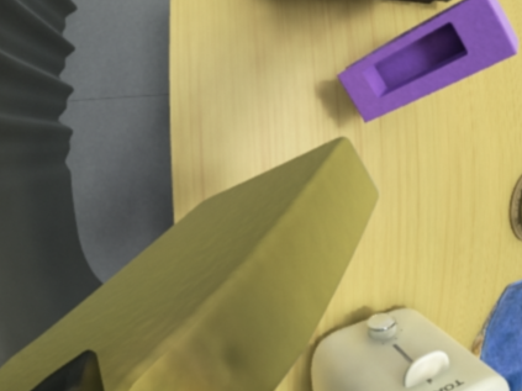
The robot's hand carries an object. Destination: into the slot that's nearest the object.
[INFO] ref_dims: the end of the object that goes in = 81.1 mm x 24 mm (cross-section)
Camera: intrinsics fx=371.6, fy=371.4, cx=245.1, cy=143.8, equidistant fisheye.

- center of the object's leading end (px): (281, 195)
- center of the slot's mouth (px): (412, 62)
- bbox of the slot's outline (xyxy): [361, 21, 468, 98]
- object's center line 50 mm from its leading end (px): (207, 277)
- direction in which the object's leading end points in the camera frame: [0.51, -0.40, 0.76]
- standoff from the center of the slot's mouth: 161.9 mm
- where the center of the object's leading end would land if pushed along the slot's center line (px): (409, 70)
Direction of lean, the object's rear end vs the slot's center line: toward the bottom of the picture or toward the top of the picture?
up
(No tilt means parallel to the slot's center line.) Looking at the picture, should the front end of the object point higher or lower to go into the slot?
higher
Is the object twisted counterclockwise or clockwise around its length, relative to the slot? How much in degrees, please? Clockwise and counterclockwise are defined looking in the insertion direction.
clockwise, 0.4 deg
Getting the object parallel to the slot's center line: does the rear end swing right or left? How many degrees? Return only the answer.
left, 9.0 deg
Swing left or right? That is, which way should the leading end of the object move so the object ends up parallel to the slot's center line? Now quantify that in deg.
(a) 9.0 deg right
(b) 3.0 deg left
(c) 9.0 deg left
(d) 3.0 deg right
a
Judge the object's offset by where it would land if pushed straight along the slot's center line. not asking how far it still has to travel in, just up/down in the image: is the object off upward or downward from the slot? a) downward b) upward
a
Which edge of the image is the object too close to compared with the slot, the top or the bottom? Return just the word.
bottom
